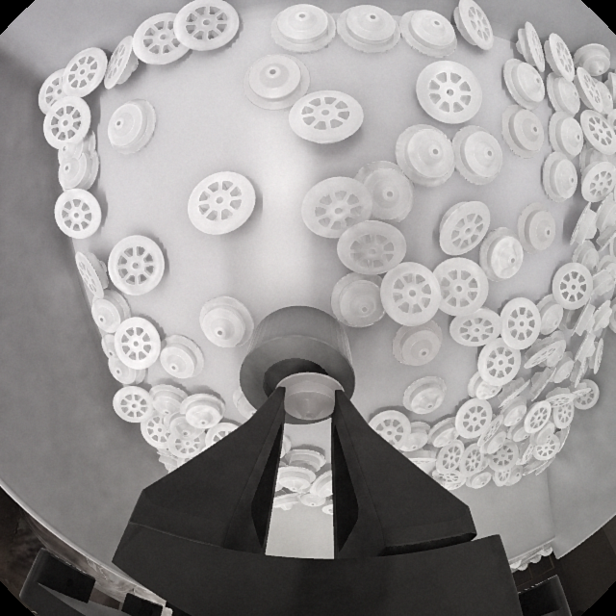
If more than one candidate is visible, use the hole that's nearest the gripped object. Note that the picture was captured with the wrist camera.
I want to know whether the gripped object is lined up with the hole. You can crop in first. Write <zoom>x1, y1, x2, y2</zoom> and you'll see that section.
<zoom>210, 290, 370, 450</zoom>
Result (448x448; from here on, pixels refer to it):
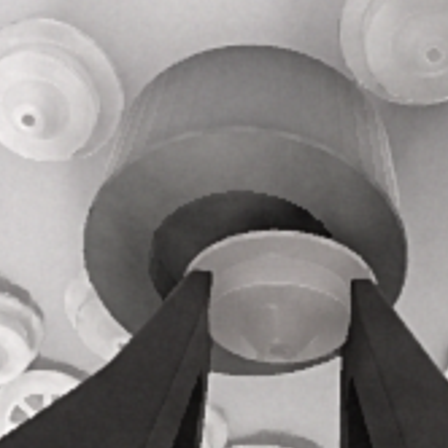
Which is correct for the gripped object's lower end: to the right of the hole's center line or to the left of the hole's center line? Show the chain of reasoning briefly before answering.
Leading end at (280, 286), hole at (243, 269)
Gap along the axis ≈ 3.8 mm
Pushed straight in, it lands at (280, 270)
Its miss has a component of 36.9 px to the right
Scale that way ≈ 6.6 px/mm
Offset = 36.9 / 6.6 = 5.6 mm
Final answer: Right
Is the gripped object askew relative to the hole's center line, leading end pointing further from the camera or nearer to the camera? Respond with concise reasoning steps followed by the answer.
If it were straight, the gripped object would be seen about 41° from end-on
It's seen about 54° from end-on
Its back end leans 54 - 41 = 13° further from the camera, so its leading end points nearer to the camera
Final answer: Nearer
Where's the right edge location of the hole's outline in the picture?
(340, 274)
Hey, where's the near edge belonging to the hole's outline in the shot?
(247, 191)
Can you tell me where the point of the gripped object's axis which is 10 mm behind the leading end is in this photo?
(277, 342)
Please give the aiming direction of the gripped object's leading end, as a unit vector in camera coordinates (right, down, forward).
[0.04, -0.60, 0.80]
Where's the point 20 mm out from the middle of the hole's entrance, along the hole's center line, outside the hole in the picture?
(235, 364)
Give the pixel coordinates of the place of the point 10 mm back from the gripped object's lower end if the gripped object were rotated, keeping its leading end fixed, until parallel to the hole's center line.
(278, 333)
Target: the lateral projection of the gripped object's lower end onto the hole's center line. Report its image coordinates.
(242, 286)
